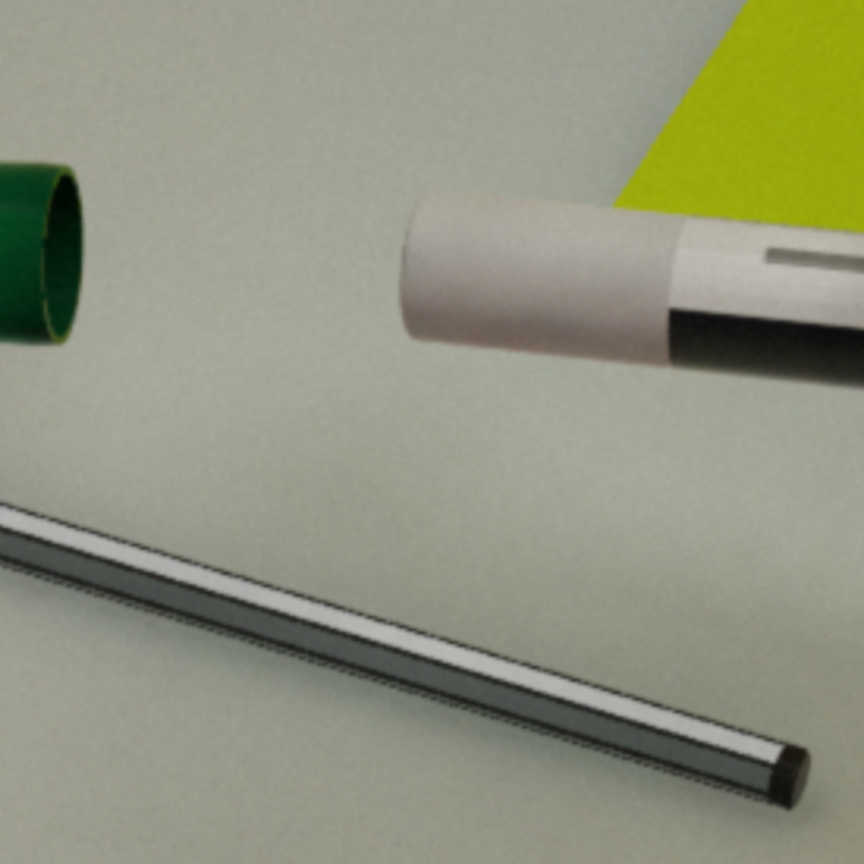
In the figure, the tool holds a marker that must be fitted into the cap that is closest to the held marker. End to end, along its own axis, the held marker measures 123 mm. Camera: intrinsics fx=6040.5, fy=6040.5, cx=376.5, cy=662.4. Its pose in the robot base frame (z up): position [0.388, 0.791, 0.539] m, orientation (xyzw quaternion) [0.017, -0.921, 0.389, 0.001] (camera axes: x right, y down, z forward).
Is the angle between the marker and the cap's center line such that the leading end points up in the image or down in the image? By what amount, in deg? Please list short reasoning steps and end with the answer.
Leading end at (416, 264)
30 mm back along its center line: (752, 300)
If it were straight, that would be at (757, 279)
The difference has a component of 20.9 px down in the image
At about 11.58 px/mm, that's 20.9 / 11.58 = 1.8 mm
Its tail end leans asin(1.8 / 30) = 3° that way, so its leading end points up in the image
Final answer: 3 degrees up

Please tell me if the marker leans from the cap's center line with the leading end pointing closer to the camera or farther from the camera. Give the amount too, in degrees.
4 degrees farther

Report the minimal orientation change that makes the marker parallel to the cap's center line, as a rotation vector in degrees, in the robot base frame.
[1, 0, 5]

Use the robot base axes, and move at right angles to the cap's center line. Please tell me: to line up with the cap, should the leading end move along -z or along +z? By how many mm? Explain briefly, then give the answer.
Move down in the image ≈ 0.6 mm, along [0.01, 0.65, -0.76]
Move farther from the camera ≈ -2.3 mm, along [-0.16, -0.75, -0.64]
z: 0.6 × -0.76 + -2.3 × -0.64 = 1.0 mm
Final answer: 1.0 mm +z

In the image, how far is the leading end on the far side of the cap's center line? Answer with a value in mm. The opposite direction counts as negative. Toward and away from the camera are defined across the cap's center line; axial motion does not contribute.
+2.3

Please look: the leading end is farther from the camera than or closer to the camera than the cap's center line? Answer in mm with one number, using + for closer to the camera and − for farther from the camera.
-2.3

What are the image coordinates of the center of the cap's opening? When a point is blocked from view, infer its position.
(63, 255)

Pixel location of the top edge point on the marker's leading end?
(424, 188)

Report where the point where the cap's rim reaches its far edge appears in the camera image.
(81, 256)

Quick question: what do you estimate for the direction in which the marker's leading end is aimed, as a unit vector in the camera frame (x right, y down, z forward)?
[-0.97, -0.12, 0.23]

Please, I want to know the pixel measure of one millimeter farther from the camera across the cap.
2.6

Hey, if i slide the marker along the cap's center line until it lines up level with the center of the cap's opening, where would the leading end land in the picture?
(69, 249)
